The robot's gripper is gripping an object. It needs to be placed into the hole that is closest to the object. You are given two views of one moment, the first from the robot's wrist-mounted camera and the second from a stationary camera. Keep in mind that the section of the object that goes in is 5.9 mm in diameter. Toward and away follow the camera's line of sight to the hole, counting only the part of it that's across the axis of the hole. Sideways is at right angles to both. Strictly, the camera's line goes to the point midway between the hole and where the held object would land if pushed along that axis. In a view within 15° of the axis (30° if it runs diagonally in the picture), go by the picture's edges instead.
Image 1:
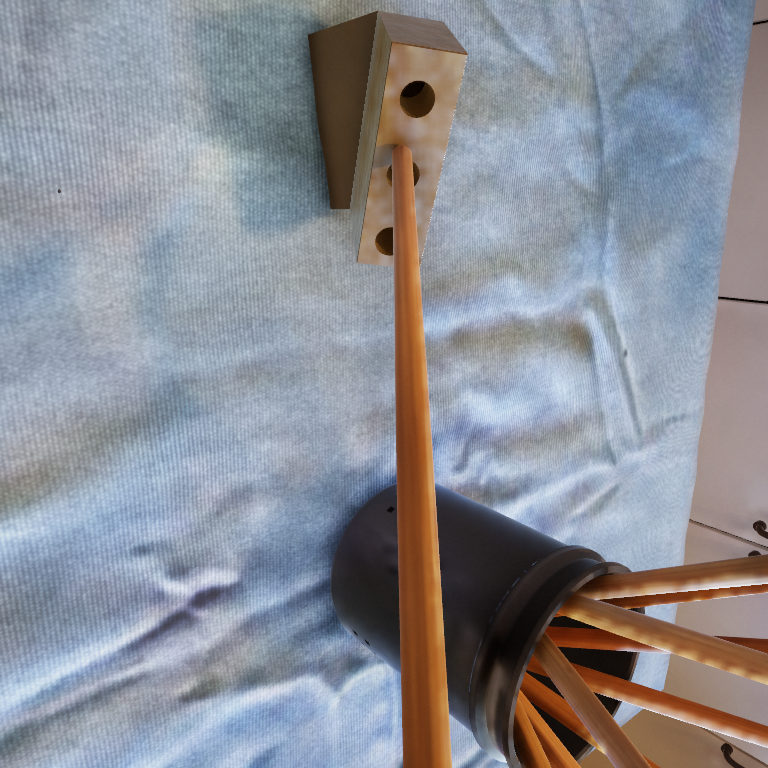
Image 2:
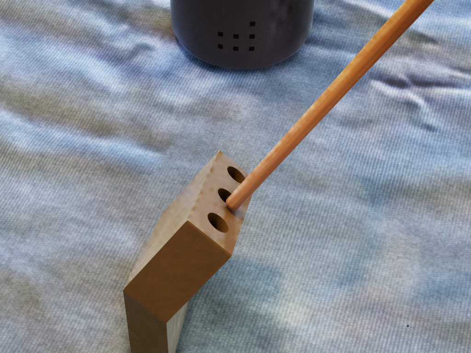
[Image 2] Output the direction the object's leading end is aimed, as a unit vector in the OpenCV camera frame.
[-0.67, 0.73, 0.15]

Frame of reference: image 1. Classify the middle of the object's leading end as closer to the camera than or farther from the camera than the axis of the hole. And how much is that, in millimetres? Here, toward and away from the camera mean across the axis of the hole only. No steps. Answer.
7.0 mm closer

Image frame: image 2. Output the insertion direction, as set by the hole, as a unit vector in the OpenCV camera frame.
[-0.62, 0.67, 0.41]

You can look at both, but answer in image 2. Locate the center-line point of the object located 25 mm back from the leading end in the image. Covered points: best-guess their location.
(274, 158)

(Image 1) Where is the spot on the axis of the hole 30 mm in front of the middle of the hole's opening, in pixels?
(417, 221)

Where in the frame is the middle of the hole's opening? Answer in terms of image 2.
(227, 197)

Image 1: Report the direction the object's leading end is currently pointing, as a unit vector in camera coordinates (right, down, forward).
[-0.01, -0.82, 0.58]

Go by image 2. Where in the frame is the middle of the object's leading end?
(229, 207)

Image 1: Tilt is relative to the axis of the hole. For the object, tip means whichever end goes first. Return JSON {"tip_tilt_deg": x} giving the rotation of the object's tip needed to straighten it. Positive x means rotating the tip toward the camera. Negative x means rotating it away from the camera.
{"tip_tilt_deg": -13}

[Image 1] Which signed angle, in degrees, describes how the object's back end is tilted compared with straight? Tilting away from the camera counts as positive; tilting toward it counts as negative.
+13°

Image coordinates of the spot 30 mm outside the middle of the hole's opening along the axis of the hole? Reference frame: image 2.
(277, 144)

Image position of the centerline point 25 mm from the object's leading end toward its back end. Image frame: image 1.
(404, 210)

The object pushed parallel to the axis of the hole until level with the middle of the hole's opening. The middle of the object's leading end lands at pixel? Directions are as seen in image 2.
(228, 208)

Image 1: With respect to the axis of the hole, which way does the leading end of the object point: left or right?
Right

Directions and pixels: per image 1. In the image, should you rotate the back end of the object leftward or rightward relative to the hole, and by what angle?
Rightward, 9°

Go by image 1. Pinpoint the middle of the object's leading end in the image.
(401, 151)

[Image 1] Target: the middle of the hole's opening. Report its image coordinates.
(403, 175)

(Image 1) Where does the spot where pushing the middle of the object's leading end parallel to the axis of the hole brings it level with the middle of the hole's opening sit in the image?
(401, 150)
